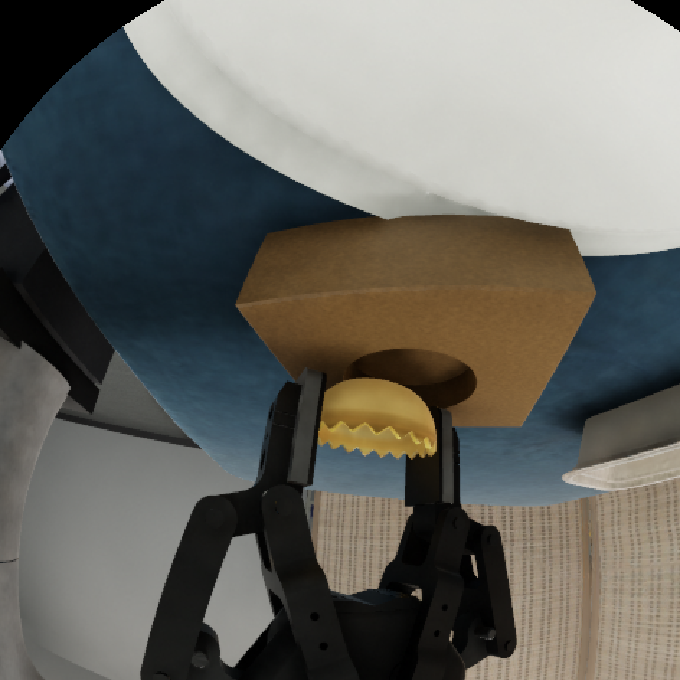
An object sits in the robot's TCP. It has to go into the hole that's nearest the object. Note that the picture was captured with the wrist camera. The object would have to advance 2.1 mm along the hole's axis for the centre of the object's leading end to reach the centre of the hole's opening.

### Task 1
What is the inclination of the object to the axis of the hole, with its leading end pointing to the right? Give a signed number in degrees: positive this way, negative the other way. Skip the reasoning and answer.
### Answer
3
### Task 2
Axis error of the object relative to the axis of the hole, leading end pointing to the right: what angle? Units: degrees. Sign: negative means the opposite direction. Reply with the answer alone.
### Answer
3
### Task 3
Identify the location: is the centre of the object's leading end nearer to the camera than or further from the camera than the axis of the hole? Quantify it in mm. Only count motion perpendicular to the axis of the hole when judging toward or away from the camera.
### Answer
Further, 1 mm
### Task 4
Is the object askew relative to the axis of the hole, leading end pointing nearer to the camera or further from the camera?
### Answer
Nearer
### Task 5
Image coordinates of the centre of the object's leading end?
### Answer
(377,390)
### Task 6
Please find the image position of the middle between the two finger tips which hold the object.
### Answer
(372,410)
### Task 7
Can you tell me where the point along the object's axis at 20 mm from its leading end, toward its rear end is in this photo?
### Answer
(369,443)
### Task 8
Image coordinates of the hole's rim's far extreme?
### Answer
(405,411)
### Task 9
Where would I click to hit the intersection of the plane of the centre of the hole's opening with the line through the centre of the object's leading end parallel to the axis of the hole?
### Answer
(377,385)
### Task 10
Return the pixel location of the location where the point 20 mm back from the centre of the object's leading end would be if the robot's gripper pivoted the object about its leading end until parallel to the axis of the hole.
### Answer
(373,441)
